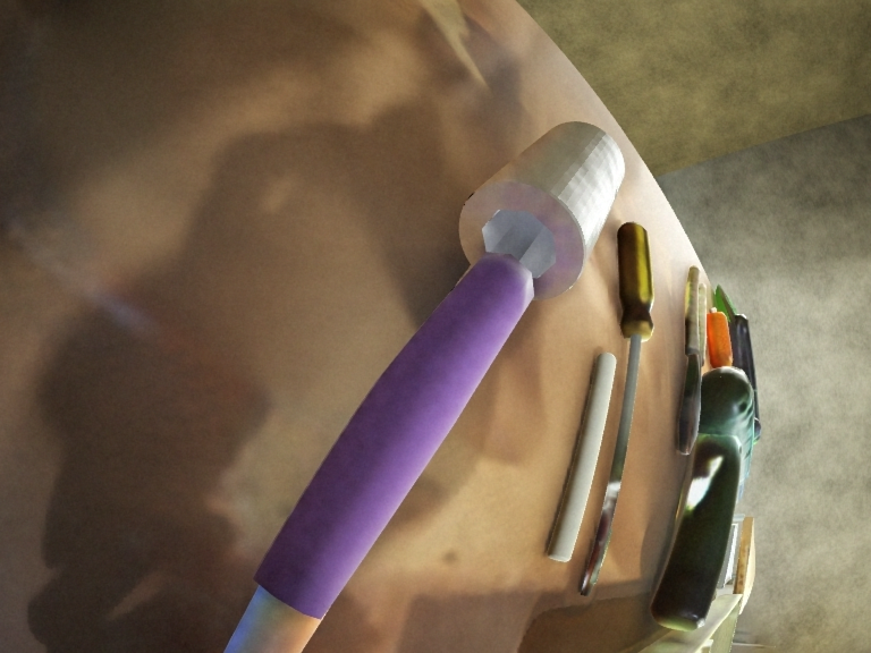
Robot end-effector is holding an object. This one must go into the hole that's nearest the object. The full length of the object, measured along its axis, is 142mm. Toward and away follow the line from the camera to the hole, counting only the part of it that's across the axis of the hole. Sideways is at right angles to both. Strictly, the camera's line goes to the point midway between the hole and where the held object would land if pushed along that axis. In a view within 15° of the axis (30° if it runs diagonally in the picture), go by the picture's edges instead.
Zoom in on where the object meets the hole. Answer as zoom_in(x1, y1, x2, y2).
zoom_in(290, 200, 600, 510)
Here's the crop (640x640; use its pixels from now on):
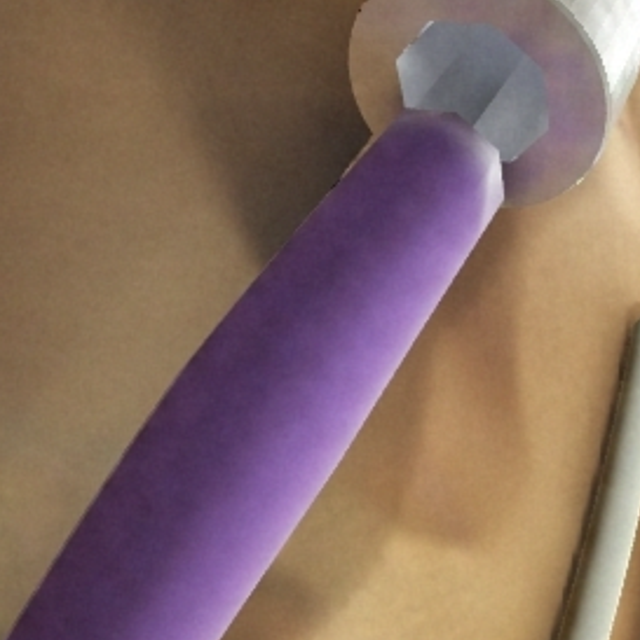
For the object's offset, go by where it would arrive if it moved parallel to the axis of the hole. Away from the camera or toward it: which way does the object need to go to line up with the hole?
toward
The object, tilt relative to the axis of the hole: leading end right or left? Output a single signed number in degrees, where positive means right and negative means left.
0
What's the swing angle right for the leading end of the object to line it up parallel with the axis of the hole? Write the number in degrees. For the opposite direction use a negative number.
0
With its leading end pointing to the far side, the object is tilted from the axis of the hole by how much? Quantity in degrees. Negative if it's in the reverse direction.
0
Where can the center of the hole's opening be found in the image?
(471, 93)
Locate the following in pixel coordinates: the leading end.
(440, 166)
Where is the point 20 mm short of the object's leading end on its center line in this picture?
(336, 308)
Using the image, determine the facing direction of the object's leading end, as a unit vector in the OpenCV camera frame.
[0.50, -0.61, 0.61]
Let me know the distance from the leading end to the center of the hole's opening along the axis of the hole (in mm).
1.7
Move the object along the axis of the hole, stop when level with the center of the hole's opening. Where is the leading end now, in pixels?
(447, 157)
